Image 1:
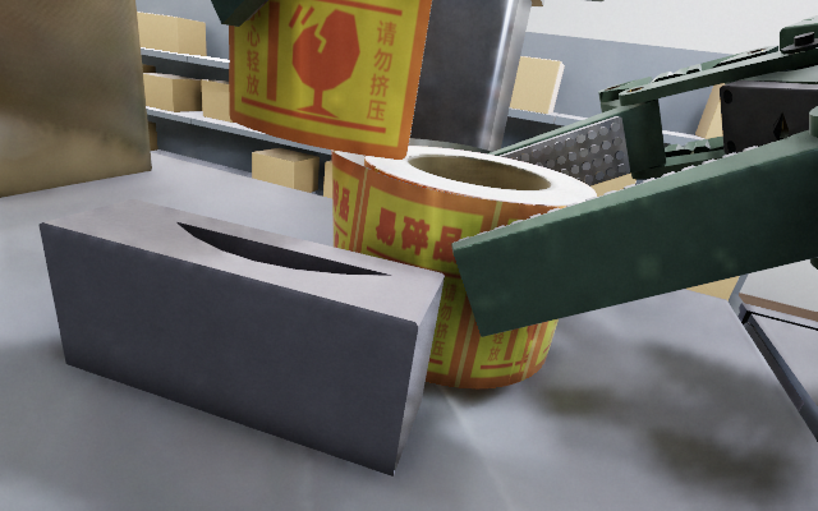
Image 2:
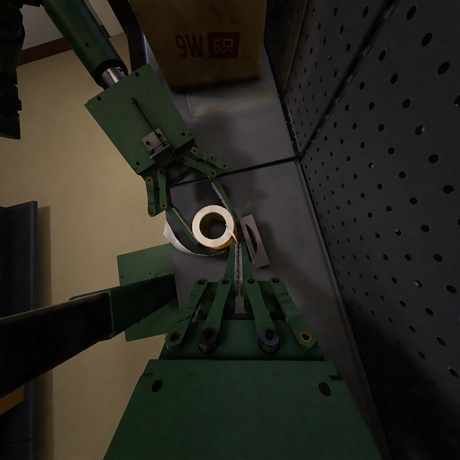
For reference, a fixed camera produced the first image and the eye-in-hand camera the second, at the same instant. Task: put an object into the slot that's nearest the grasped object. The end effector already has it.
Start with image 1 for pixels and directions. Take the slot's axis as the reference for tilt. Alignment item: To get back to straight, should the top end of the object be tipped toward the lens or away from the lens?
The top end should be tipped 3° away from the lens.
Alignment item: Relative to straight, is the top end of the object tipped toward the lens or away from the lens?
The top end is tipped 3° toward the lens.
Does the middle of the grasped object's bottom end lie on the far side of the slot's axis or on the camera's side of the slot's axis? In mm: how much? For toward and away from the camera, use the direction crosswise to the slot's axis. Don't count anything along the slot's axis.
Far side, 29.4 mm
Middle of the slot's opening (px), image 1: [267, 253]
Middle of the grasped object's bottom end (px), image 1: [307, 141]
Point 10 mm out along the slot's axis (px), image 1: [267, 209]
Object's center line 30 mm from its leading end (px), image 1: [316, 12]
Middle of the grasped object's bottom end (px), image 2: [236, 246]
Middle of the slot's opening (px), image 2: [252, 237]
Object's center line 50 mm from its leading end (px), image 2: [234, 242]
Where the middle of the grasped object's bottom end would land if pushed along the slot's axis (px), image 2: [236, 247]
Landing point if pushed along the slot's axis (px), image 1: [304, 212]
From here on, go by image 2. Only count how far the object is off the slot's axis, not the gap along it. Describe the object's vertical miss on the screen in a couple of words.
Too far down
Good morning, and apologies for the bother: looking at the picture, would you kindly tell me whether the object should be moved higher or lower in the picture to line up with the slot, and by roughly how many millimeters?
Higher, by 15.8 mm
